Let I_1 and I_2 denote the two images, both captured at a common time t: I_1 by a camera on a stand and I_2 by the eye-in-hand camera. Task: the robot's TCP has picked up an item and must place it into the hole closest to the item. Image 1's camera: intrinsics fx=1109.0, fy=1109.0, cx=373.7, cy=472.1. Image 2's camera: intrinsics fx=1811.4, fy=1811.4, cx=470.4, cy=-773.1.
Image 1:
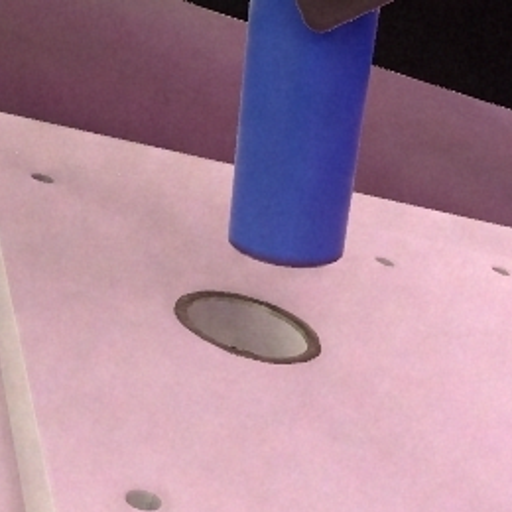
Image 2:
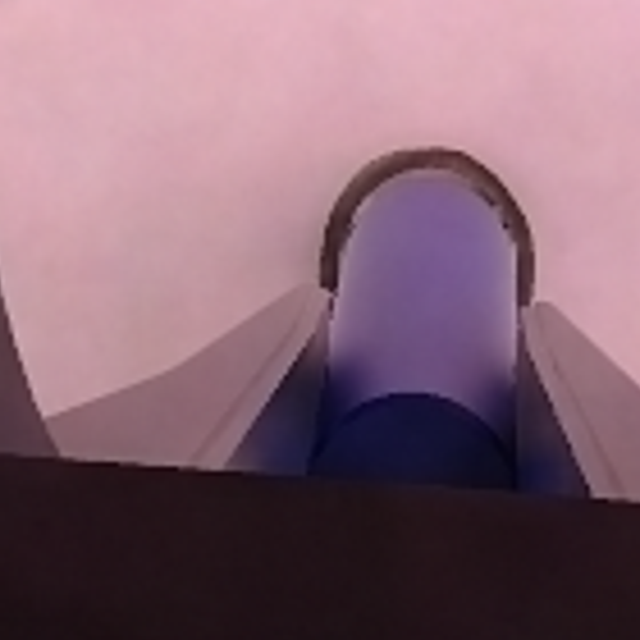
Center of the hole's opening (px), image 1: [249, 326]
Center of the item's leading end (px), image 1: [285, 248]
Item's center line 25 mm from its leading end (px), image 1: [308, 58]
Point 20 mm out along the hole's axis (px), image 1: [289, 194]
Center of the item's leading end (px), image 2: [429, 269]
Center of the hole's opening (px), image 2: [428, 267]
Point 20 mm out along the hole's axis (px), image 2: [427, 303]
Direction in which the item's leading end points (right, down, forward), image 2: [0.00, 0.21, 0.98]
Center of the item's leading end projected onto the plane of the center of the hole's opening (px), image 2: [429, 249]
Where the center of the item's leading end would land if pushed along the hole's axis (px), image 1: [260, 329]
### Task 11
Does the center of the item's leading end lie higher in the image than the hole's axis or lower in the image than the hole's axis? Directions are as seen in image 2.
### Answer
Higher
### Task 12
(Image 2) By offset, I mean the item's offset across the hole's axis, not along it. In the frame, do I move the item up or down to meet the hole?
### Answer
down
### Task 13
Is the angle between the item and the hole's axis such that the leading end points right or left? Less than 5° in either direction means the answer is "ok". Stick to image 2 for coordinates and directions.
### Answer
ok
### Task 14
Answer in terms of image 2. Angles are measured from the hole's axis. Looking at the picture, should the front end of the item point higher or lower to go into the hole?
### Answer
lower
